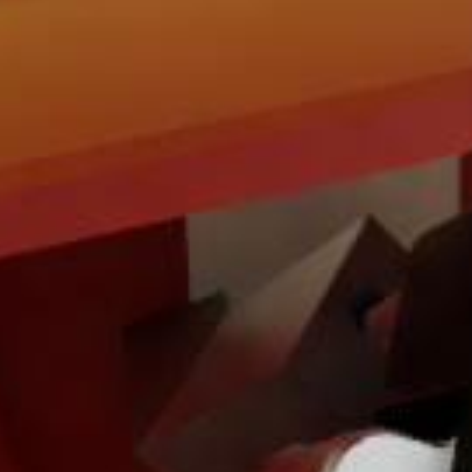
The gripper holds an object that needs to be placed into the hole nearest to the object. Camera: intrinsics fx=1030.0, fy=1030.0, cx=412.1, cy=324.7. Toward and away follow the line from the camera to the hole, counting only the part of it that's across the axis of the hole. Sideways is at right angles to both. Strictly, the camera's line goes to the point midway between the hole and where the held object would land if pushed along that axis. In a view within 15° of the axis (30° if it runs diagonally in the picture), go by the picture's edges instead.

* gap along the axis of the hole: 2.2 mm
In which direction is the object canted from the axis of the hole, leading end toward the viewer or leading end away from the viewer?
away
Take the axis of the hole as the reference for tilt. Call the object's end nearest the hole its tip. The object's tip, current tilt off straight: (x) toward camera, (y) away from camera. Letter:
y
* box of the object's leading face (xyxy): [359, 309, 397, 352]
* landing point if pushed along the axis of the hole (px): (367, 337)
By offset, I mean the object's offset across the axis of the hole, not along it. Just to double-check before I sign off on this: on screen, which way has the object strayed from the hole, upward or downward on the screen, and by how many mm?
Downward, 2.5 mm
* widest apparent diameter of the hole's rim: 59 px
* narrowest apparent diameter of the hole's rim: 39 px
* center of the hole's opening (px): (371, 313)
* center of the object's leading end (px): (378, 330)
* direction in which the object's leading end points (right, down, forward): [-0.55, 0.31, 0.77]
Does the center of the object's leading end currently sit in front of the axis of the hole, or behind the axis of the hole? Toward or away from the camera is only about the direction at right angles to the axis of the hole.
in front
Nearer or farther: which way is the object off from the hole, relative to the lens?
Nearer
